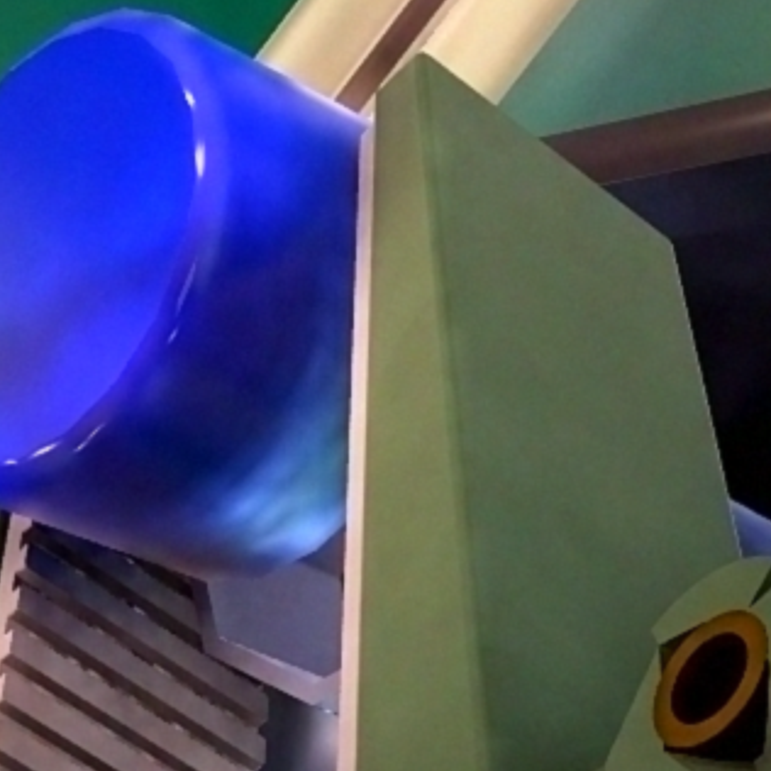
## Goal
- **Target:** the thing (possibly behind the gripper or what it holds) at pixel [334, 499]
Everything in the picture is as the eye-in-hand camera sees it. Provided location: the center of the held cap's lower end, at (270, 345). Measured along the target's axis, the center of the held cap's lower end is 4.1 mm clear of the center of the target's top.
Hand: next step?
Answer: Tilt the held cap's rear end 3° toward the top of the picture and 6° nearer to the camera, pivoting on its leading end. Shift the held cap 7.6 mm toward the bottom of the picture and 8.2 mm nearer to the camera. Then push it straight on.
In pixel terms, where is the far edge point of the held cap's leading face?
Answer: (138, 283)
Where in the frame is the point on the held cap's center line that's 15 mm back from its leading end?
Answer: (111, 275)
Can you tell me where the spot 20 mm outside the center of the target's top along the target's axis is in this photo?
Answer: (143, 410)
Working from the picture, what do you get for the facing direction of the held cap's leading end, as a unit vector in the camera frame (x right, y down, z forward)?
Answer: [0.73, 0.32, 0.61]
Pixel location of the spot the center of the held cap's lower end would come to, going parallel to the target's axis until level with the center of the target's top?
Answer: (306, 364)
